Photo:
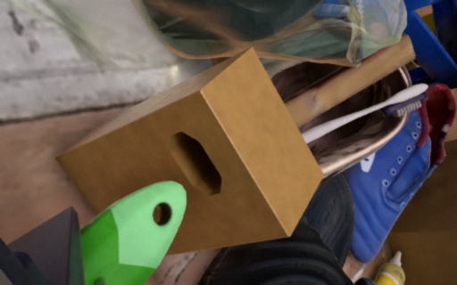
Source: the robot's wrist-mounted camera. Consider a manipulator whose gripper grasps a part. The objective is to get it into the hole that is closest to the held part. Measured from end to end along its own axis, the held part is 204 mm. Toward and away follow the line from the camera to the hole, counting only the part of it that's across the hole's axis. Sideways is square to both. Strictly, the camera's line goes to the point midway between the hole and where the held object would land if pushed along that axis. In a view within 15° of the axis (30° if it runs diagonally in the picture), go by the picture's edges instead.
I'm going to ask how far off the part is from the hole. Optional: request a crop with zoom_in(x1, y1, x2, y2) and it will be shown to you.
zoom_in(40, 35, 290, 285)
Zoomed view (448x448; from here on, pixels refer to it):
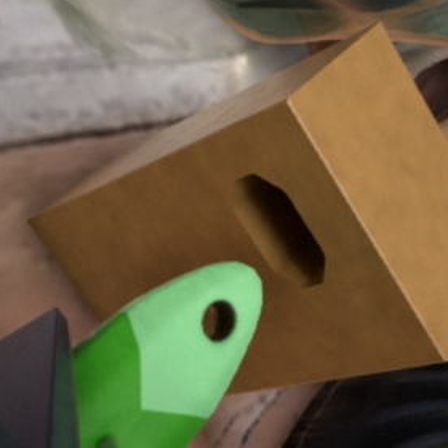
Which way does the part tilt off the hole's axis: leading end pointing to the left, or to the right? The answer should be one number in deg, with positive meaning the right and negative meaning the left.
1
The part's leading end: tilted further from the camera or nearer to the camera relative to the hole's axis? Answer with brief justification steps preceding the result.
If it were straight, the part would be seen about 51° from end-on
It's seen about 57° from end-on
Its rear end leans 57 - 51 = 6° further from the camera, so its leading end points nearer to the camera
Final answer: Nearer
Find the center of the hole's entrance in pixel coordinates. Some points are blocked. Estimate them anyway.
[278, 232]
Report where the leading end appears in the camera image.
[251, 274]
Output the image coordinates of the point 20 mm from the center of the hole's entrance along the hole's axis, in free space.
[228, 285]
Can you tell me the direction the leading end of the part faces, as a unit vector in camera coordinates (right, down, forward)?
[0.52, -0.55, 0.65]
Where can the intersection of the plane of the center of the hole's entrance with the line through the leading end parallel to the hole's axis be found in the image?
[285, 237]
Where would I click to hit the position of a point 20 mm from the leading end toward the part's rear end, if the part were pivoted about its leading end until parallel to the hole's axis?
[195, 333]
